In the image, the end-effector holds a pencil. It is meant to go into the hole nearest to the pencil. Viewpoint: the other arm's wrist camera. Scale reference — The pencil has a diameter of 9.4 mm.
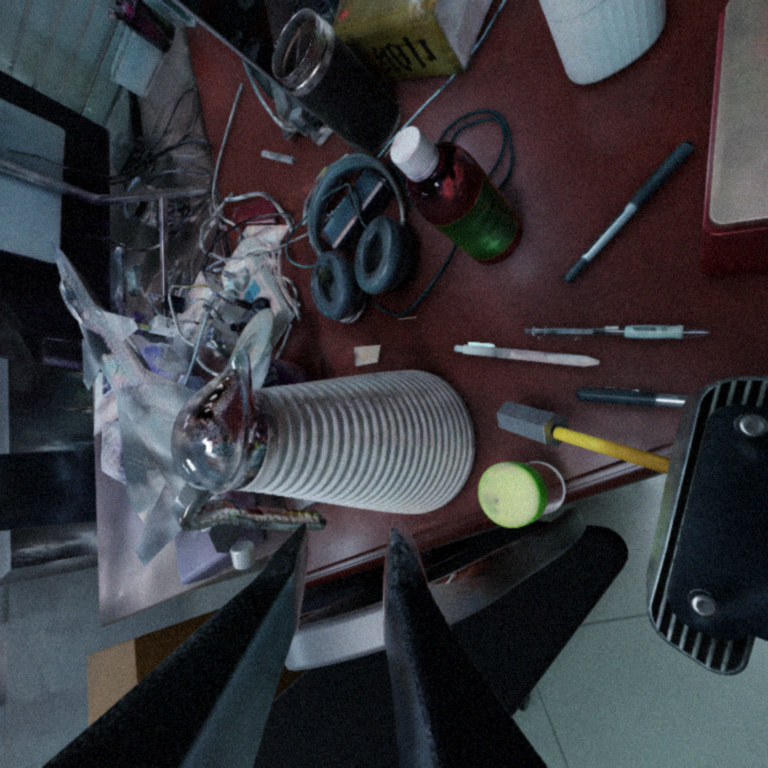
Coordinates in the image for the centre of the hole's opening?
[556, 430]
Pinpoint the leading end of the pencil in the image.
[557, 432]
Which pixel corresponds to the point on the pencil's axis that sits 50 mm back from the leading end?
[623, 452]
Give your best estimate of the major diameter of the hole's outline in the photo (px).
15 px
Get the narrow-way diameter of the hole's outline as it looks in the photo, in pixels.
11 px
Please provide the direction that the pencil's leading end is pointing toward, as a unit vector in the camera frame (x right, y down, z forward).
[-0.42, -0.13, 0.90]
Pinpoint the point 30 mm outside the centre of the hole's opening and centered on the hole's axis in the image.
[591, 441]
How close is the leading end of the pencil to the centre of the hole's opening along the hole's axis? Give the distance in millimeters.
2.0 mm
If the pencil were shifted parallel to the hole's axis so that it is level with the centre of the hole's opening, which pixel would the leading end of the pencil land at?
[555, 432]
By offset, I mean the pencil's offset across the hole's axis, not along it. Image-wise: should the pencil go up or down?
Up
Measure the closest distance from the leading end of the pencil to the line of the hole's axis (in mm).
1.5 mm
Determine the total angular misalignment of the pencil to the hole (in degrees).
1 degree
